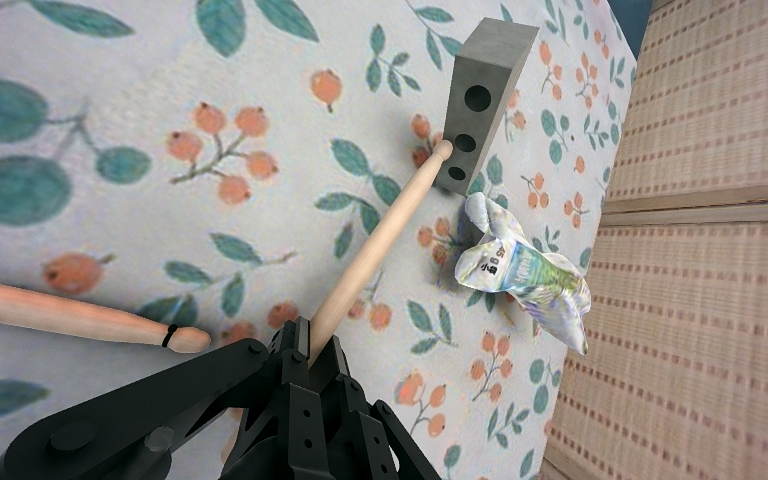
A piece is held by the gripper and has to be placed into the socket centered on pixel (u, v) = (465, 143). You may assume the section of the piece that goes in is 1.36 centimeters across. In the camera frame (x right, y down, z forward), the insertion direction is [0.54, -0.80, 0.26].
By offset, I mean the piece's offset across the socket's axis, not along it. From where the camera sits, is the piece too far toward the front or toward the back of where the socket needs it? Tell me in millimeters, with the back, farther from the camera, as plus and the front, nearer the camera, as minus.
+8 mm
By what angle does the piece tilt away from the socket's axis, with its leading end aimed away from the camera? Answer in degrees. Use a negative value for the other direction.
-2
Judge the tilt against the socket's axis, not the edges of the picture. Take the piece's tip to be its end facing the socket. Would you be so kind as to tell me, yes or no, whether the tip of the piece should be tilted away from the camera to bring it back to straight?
Yes
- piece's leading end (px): x=447, y=142
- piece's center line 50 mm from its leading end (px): x=414, y=192
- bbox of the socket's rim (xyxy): [454, 133, 475, 152]
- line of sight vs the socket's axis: 46 degrees
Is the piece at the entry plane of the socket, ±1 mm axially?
yes
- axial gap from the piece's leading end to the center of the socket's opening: 0 mm
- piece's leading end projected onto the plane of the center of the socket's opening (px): x=448, y=142
